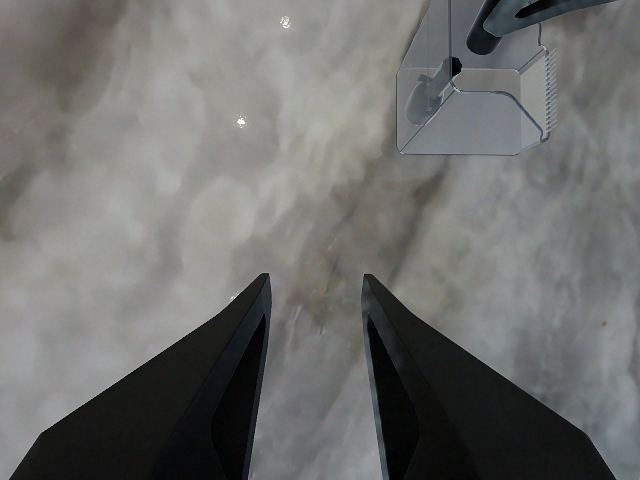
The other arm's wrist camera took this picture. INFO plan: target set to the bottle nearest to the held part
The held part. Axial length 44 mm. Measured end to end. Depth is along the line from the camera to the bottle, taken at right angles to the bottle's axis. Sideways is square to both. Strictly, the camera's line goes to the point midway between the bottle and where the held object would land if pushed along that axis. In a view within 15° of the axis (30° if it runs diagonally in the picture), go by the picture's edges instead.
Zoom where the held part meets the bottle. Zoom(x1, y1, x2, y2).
zoom(420, 0, 520, 100)
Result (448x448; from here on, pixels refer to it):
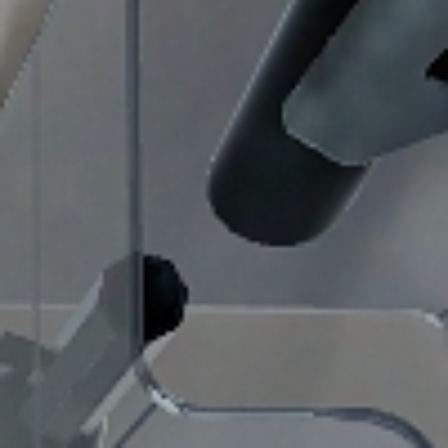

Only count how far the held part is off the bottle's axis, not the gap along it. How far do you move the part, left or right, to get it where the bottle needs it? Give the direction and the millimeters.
6.0 mm left

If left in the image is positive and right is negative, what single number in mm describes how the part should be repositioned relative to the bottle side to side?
+6.0 mm

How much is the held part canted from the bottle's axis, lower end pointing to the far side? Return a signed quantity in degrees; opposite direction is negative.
-3.7

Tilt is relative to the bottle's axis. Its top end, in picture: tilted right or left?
left
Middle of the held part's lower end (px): [278, 186]
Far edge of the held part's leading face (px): [318, 135]
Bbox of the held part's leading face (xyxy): [205, 126, 350, 247]
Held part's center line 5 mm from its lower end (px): [293, 157]
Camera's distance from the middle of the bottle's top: 28.8 cm
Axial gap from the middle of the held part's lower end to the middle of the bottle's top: 0.0322 m
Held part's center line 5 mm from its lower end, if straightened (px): [297, 162]
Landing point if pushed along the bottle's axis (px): [175, 313]
